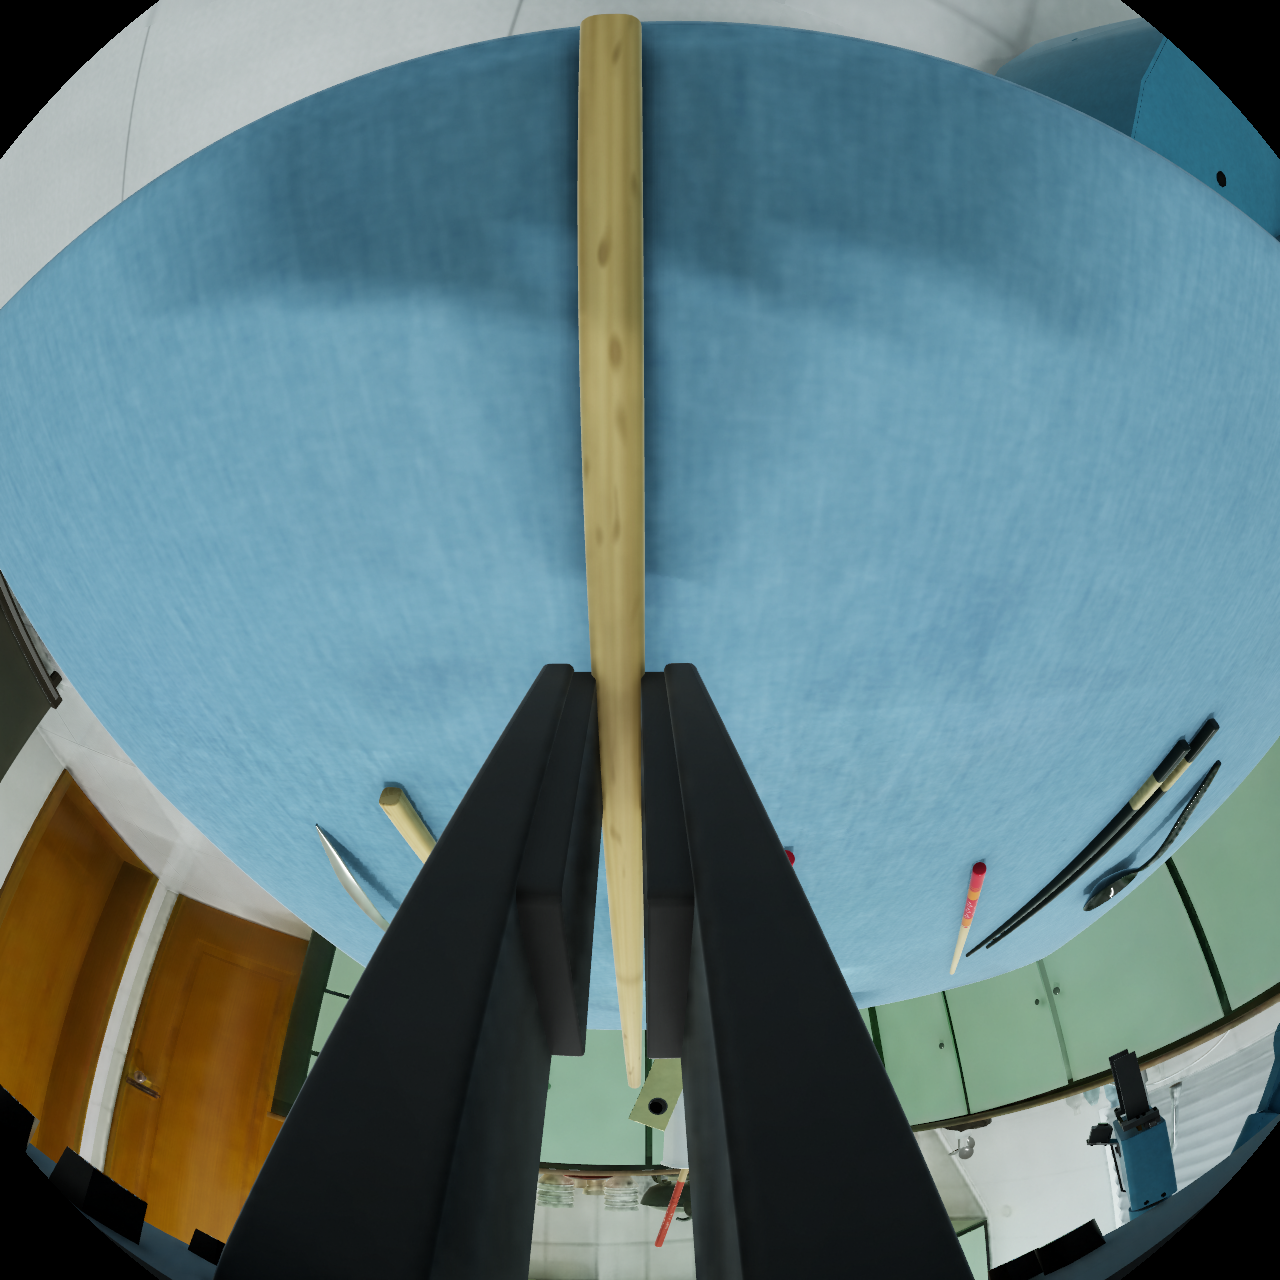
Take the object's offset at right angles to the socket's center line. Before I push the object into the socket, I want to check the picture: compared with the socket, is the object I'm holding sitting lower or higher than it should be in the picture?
higher

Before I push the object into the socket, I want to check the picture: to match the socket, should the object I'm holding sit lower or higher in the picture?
lower

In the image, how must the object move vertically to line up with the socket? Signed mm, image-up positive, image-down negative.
-7.1 mm

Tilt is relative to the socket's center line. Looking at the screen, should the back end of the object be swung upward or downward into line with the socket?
downward

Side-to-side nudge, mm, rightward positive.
8.0 mm
